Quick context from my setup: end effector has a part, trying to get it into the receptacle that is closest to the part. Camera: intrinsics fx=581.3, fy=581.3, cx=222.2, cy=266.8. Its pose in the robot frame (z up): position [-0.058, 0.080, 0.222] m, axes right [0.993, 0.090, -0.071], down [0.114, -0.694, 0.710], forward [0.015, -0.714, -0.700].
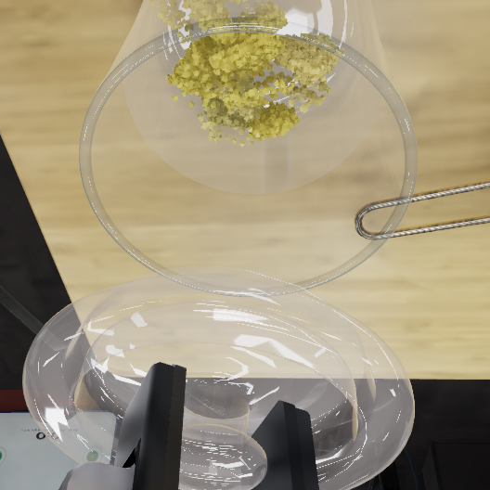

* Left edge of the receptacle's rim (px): (89, 175)
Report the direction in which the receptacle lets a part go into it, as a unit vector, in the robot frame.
[0.00, 0.00, -1.00]
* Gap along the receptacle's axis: 36 mm
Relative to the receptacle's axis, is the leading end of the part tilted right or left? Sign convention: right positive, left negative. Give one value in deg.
1.2
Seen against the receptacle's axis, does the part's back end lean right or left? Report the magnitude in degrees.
Left, 1.2°
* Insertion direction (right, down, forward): [0.07, -0.71, 0.70]
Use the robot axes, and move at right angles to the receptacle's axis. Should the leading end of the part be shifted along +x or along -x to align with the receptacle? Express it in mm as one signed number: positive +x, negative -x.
1
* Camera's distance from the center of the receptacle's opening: 15.2 cm
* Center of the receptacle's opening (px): (244, 187)
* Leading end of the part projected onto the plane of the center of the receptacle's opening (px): (229, 263)
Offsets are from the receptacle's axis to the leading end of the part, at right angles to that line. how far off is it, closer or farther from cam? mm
farther, 28 mm
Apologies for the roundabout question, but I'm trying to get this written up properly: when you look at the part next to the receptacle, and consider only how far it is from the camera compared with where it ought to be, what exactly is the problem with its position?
It's too far from the camera
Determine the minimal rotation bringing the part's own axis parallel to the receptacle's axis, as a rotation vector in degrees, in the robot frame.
[0, 1, 0]
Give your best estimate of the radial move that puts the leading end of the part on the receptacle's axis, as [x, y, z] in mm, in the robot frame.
[1.1, 28.1, 0.0]
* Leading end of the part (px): (221, 363)
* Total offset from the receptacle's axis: 28 mm
